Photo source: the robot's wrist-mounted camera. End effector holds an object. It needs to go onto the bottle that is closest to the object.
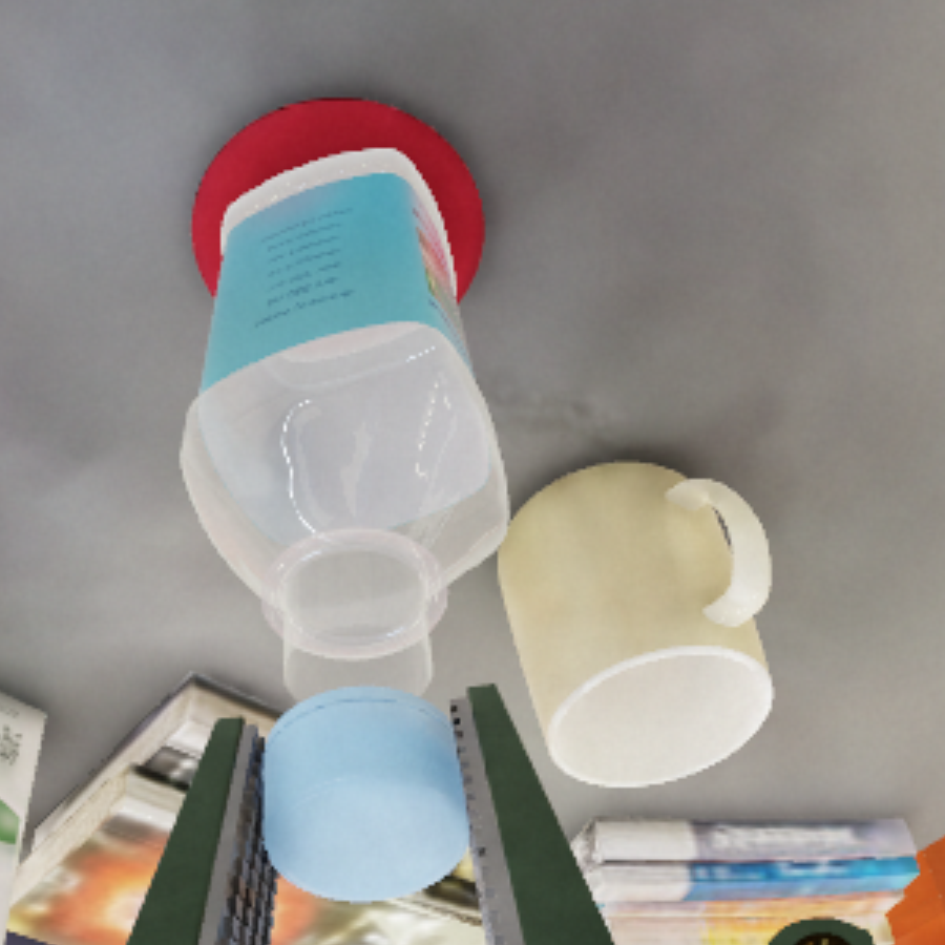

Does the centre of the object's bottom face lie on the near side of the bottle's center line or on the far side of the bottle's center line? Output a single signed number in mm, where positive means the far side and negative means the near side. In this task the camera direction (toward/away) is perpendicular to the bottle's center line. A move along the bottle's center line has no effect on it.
3.6
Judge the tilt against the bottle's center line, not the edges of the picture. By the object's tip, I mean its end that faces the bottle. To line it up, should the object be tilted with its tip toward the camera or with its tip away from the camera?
Tilt it 9° with its tip toward the camera.
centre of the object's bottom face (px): [361, 755]
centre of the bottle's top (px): [354, 600]
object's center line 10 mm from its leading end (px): [364, 802]
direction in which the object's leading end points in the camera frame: [-0.06, -0.50, 0.86]
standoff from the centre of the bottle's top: 31.2 mm
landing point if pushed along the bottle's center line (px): [355, 614]
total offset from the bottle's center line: 3.6 mm
